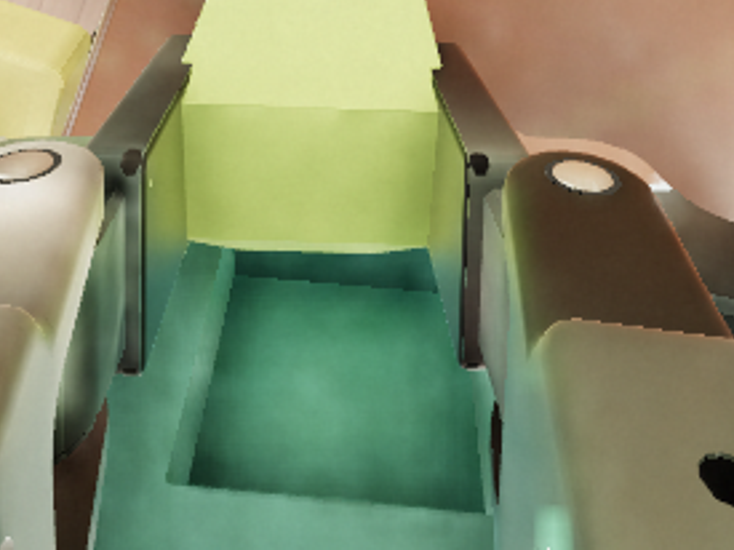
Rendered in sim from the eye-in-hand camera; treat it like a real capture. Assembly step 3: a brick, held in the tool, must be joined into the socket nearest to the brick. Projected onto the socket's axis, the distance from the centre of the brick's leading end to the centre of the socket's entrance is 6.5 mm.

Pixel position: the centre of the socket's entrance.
(346, 332)
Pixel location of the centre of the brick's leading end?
(309, 181)
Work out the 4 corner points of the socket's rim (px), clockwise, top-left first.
(233, 207), (473, 228), (513, 517), (164, 483)
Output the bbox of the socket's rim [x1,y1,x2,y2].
[164, 207, 513, 517]
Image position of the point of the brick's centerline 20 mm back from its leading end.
(313, 59)
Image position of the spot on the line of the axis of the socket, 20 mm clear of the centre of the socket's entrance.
(356, 214)
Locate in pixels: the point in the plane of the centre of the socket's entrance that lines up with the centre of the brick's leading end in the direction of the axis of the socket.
(308, 214)
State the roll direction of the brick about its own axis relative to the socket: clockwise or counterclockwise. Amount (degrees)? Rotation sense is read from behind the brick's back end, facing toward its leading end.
Counterclockwise, 3 degrees
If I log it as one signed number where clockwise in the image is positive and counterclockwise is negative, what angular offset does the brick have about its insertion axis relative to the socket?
-3°
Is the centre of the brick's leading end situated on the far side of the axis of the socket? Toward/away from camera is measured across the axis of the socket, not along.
Yes
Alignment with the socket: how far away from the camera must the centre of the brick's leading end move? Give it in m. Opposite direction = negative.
-0.018
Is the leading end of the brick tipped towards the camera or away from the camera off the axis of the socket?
Towards
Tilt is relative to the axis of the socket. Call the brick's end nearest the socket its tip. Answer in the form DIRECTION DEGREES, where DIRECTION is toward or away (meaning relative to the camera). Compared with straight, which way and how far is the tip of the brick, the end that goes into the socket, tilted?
toward 5
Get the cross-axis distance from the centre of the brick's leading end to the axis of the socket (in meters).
0.019 m
